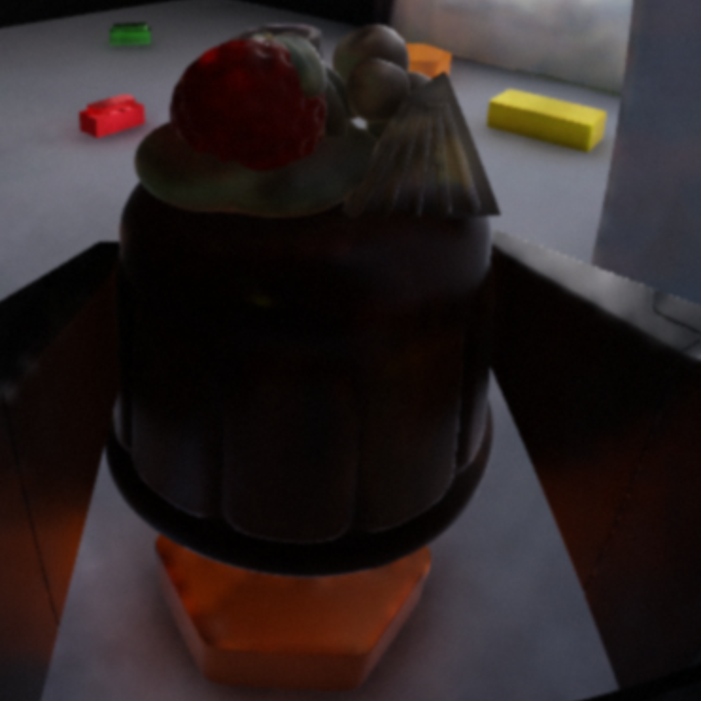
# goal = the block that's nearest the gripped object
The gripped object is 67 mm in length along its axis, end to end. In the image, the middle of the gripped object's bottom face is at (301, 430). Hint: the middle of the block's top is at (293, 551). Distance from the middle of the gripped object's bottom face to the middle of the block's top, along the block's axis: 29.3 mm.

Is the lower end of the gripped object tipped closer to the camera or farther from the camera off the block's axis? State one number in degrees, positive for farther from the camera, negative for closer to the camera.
0
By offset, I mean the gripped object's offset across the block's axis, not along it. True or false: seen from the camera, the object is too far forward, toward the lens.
False
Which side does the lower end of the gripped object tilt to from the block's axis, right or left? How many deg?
right, 1°
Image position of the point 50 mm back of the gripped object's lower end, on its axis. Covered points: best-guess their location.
(313, 151)
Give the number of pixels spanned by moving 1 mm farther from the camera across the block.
4.0
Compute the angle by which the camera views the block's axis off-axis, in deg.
37°
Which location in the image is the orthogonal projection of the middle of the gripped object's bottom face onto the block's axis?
(303, 444)
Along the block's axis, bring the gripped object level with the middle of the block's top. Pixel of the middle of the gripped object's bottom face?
(292, 537)
